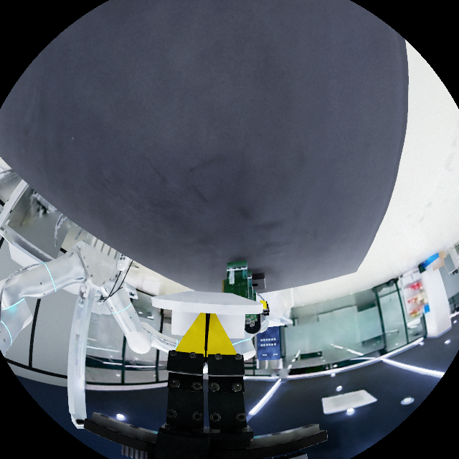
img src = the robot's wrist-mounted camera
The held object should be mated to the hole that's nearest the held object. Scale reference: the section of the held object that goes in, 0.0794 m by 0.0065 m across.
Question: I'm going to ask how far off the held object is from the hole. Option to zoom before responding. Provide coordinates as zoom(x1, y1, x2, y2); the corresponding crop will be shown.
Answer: zoom(80, 150, 320, 390)
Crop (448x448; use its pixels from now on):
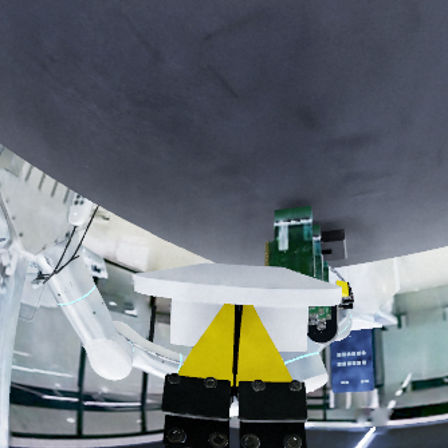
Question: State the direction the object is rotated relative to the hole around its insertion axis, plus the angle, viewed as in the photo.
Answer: clockwise, 7°
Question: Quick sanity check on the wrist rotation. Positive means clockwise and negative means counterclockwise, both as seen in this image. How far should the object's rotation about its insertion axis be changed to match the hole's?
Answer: -7°
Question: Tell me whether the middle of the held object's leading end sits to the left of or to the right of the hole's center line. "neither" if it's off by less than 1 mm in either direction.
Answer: left
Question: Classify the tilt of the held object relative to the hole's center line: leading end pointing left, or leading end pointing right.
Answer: left
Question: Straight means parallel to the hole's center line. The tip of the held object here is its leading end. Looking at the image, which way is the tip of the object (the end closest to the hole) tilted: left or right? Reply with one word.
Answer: left
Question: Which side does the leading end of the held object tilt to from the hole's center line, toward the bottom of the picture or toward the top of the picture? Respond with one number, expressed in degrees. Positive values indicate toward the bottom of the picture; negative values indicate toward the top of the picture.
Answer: +4
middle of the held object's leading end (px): (244, 268)
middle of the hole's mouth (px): (307, 253)
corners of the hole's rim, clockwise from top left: (282, 253), (331, 248), (332, 253), (283, 258)
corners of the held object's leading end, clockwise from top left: (210, 262), (278, 266), (277, 273), (209, 269)
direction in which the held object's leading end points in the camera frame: [-0.09, 0.31, 0.95]
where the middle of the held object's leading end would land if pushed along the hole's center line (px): (289, 254)
